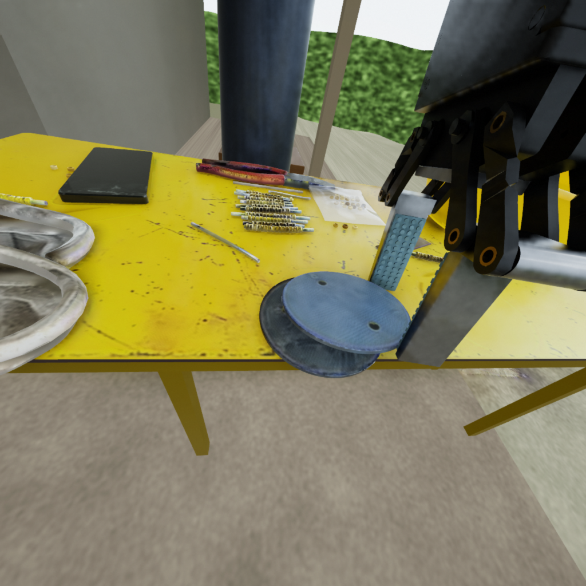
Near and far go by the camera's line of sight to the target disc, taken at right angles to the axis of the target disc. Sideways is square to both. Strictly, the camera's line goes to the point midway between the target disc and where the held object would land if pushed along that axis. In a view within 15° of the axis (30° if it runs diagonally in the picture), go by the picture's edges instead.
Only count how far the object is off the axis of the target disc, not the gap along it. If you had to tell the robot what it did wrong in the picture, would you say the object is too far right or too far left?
I'd say it's too far right.
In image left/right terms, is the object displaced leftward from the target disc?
No
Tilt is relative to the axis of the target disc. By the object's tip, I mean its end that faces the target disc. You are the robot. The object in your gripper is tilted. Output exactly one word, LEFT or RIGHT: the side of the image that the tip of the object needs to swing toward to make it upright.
LEFT
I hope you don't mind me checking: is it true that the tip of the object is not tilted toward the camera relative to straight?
No
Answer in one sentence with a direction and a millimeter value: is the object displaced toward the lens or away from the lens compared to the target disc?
It is displaced 9.7 mm away from the lens.
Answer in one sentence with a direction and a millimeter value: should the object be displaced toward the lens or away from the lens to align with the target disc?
It should be displaced 9.7 mm toward the lens.
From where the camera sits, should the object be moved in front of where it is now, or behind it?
in front
